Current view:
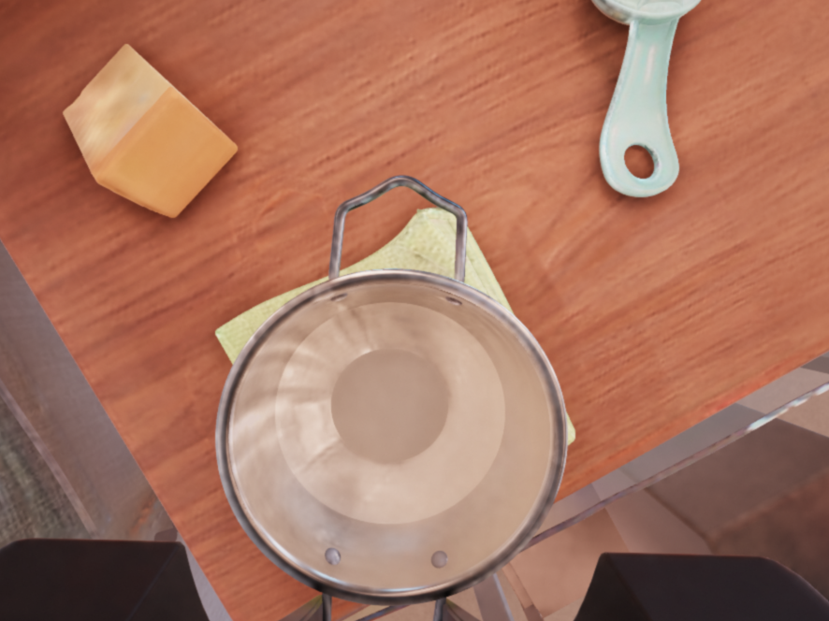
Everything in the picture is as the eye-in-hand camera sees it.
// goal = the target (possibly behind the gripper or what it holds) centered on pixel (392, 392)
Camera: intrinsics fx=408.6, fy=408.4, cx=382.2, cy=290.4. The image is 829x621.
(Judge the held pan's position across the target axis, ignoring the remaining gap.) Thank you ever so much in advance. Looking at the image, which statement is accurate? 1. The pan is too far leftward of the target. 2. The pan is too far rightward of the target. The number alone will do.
1

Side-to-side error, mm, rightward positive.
-1 mm

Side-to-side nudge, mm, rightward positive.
1 mm

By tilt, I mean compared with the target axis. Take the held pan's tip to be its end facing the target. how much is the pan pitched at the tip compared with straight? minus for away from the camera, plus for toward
+3.4°

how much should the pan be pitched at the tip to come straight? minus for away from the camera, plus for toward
-3.4°

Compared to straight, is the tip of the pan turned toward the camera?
Yes
